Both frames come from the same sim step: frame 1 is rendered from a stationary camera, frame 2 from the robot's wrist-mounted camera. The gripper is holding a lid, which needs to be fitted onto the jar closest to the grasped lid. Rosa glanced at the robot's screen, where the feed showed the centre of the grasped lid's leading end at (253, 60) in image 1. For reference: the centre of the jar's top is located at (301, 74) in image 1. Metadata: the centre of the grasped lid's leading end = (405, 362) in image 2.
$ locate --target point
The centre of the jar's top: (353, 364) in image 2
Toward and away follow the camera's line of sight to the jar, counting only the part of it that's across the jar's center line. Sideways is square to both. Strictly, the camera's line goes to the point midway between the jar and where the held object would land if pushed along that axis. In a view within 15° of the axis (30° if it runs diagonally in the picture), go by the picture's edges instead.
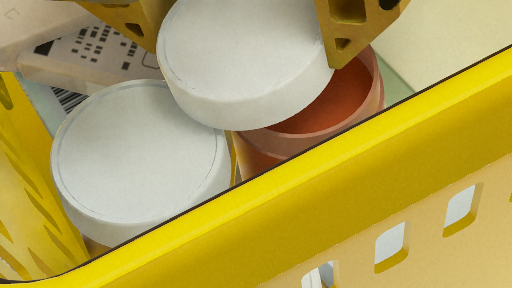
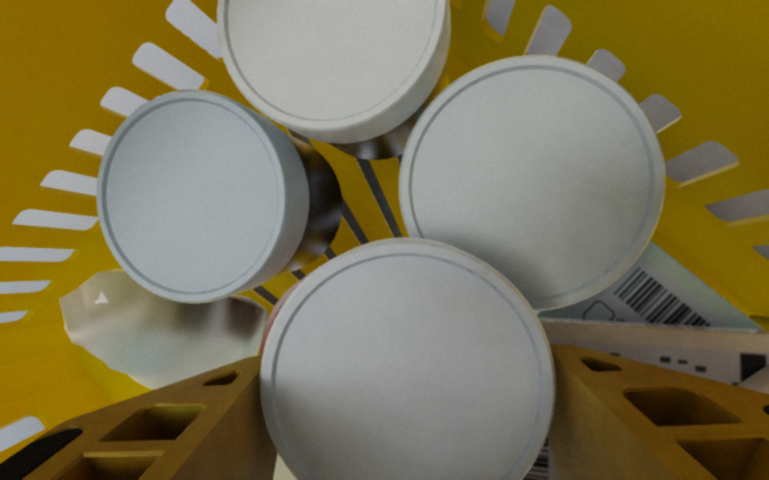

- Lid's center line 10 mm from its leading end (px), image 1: (245, 40)
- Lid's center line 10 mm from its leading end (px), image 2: (405, 379)
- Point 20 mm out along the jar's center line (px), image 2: (327, 398)
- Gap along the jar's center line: 7.8 mm
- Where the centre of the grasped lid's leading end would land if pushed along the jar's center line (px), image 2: (409, 351)
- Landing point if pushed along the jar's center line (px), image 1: (256, 75)
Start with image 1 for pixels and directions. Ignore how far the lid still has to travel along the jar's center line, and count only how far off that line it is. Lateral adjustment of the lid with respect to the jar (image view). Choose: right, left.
Right
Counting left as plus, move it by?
-14.0 mm
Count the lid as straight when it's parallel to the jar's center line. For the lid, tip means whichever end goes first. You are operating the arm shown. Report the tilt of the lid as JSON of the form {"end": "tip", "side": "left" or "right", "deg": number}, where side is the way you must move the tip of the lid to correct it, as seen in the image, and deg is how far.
{"end": "tip", "side": "left", "deg": 7.1}
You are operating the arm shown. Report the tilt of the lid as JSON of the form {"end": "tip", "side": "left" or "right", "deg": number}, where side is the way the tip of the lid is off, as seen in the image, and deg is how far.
{"end": "tip", "side": "right", "deg": 7.1}
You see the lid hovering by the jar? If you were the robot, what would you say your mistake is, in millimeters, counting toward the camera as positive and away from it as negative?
-2.6 mm
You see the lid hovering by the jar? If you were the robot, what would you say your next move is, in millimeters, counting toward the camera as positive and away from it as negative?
+2.6 mm
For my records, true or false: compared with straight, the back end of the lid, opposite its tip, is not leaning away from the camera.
False
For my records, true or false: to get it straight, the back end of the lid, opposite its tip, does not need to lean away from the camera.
True
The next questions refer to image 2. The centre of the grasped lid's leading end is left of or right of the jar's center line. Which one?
Right
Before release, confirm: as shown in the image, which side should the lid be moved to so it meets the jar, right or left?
Left
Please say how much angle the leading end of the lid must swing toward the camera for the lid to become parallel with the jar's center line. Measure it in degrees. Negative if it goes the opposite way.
4.3
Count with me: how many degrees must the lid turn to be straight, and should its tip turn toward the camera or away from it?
4.3 degrees, toward the camera.
